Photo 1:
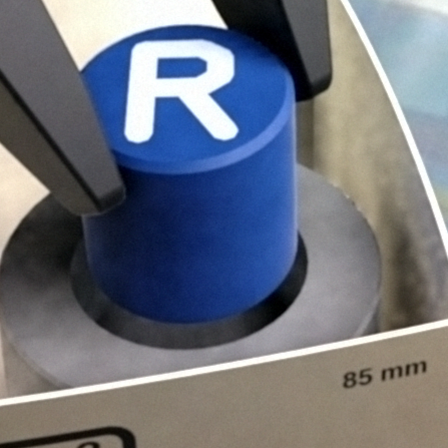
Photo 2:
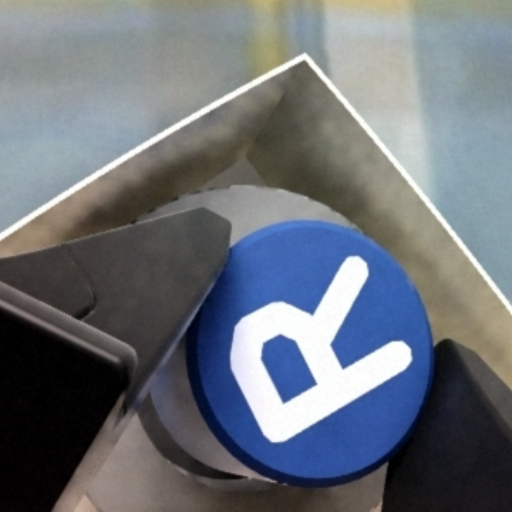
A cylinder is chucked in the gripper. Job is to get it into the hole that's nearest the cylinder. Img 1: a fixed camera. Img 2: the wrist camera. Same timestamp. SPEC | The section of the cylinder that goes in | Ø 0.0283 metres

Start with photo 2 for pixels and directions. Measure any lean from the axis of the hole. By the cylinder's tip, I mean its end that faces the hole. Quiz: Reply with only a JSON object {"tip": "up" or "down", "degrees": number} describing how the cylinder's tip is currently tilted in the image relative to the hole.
{"tip": "down", "degrees": 1.7}
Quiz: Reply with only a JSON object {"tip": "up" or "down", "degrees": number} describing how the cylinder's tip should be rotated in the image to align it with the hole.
{"tip": "up", "degrees": 1.7}
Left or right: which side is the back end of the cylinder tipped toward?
Right
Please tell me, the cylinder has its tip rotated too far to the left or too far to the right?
Too far to the left.
